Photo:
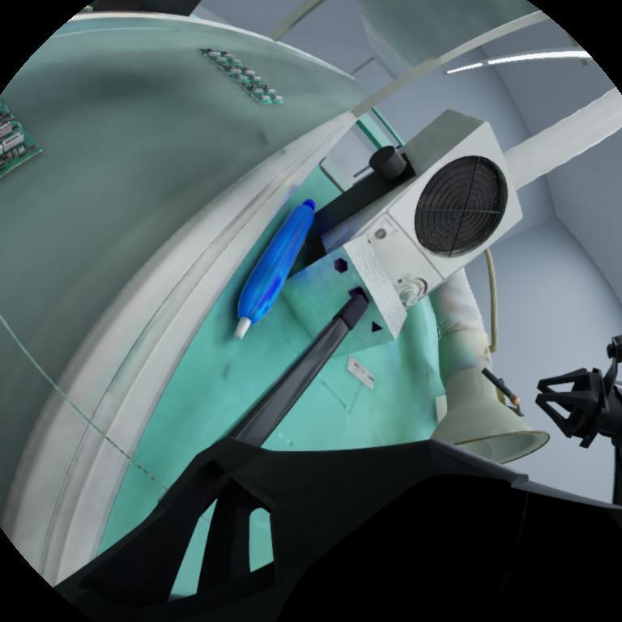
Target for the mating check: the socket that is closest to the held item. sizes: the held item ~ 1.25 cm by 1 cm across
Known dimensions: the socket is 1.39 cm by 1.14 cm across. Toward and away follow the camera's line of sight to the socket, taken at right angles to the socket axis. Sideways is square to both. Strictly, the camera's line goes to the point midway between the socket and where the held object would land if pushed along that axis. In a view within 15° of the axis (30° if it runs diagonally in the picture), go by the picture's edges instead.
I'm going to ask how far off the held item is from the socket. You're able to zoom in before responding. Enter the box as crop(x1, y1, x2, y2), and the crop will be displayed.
crop(300, 250, 400, 350)
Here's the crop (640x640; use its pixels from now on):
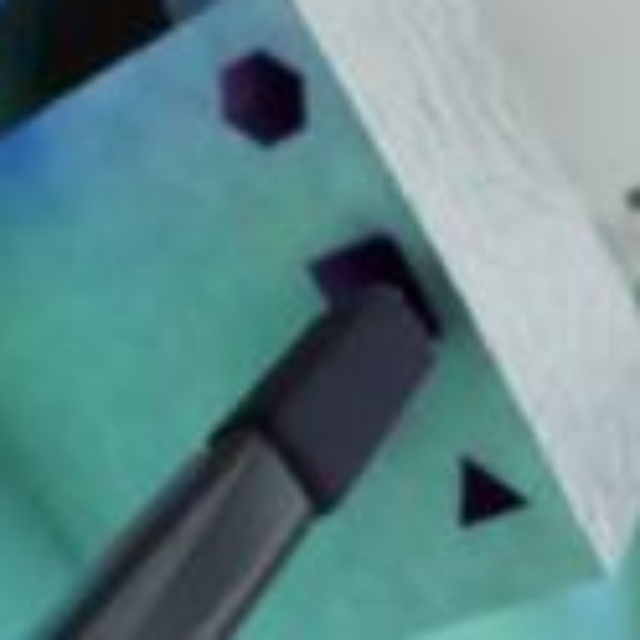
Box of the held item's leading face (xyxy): [324, 272, 446, 393]
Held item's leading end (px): (385, 334)
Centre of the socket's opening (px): (378, 300)
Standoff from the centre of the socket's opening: 5.8 mm

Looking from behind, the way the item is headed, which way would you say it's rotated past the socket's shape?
Counterclockwise.
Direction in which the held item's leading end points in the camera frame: [0.46, -0.40, 0.80]
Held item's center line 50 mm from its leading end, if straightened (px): (192, 547)
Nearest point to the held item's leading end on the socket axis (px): (360, 319)
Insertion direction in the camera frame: [0.50, -0.41, 0.76]
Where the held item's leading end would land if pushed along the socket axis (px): (402, 315)

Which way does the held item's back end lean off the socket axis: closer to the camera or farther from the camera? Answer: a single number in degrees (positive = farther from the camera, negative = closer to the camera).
-3

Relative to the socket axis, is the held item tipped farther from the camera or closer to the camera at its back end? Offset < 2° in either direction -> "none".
Closer

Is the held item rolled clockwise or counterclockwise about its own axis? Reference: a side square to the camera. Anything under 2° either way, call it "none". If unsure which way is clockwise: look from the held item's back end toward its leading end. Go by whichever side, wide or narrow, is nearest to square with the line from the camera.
Clockwise
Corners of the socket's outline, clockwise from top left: (312, 267), (388, 231), (445, 334), (368, 367)
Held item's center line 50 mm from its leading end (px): (218, 542)
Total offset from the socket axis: 3.3 mm
